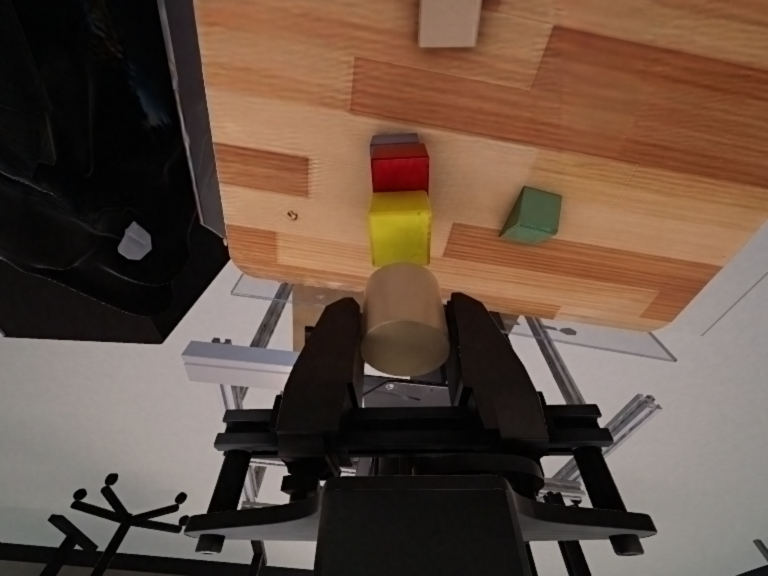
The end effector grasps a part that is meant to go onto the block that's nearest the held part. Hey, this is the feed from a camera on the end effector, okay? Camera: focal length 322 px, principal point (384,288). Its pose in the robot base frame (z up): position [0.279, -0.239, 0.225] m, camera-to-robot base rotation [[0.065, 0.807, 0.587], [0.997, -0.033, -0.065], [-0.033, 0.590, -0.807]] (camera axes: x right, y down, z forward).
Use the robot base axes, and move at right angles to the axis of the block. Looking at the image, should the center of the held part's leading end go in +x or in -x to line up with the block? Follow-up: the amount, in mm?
-x, 2.5 mm
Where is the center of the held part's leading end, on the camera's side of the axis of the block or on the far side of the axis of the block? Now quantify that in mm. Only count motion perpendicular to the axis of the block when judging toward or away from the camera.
far side, 2.5 mm
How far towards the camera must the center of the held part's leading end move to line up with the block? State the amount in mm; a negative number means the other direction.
2.5
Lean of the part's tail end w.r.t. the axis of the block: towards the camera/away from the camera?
away
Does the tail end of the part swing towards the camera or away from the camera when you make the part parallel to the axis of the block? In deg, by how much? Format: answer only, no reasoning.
towards, 4.4 degrees
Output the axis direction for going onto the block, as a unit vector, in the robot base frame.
[0.00, 0.00, -1.00]
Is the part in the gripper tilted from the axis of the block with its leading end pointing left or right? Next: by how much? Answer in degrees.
left, 1.2 degrees
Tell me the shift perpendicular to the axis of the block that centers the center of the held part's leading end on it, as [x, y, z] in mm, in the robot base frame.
[-2.5, -0.4, 0.0]
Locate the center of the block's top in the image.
(399,241)
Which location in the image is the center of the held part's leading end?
(401,291)
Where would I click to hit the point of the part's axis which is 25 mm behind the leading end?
(404,341)
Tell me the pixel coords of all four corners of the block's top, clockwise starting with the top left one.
(366,214), (430,211), (429,266), (372,268)
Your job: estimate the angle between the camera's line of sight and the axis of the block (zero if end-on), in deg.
28.0 degrees
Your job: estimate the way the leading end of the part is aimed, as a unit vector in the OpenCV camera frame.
[0.01, -0.65, 0.76]
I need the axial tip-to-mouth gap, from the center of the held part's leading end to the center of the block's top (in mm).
36.1 mm
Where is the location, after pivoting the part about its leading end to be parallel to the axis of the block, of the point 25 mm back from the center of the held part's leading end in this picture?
(402,337)
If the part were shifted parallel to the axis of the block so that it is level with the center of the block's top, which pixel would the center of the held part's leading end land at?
(400,246)
